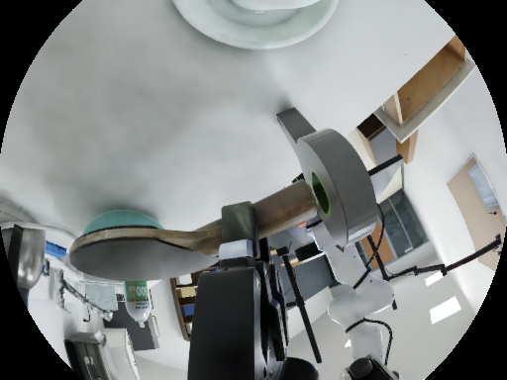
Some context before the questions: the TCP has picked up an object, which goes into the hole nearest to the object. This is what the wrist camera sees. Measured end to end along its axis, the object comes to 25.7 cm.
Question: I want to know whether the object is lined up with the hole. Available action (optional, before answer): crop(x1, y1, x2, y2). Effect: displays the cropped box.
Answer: crop(180, 100, 410, 330)
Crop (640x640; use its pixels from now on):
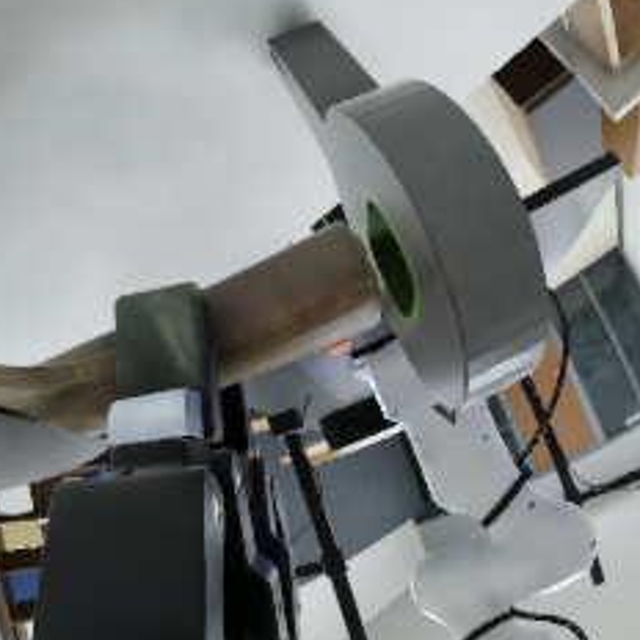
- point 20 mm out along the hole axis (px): [318, 292]
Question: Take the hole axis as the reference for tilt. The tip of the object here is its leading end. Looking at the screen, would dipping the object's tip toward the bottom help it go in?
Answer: Yes
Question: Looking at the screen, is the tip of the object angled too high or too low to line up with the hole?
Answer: Too high
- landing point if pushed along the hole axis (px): [384, 263]
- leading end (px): [363, 272]
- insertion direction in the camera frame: [0.91, -0.38, -0.13]
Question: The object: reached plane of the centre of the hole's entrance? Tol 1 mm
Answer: no
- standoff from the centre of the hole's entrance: 6.3 mm
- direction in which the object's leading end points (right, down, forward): [0.91, -0.41, -0.10]
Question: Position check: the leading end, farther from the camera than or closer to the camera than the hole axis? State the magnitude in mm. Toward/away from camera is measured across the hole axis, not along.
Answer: Unclear from this view: somewhere between 0.0 mm and 16.0 mm farther. I'd look again from closer, or from another side.
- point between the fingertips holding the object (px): [184, 318]
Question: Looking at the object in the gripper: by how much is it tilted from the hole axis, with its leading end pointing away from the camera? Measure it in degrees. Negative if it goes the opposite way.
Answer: 1.4
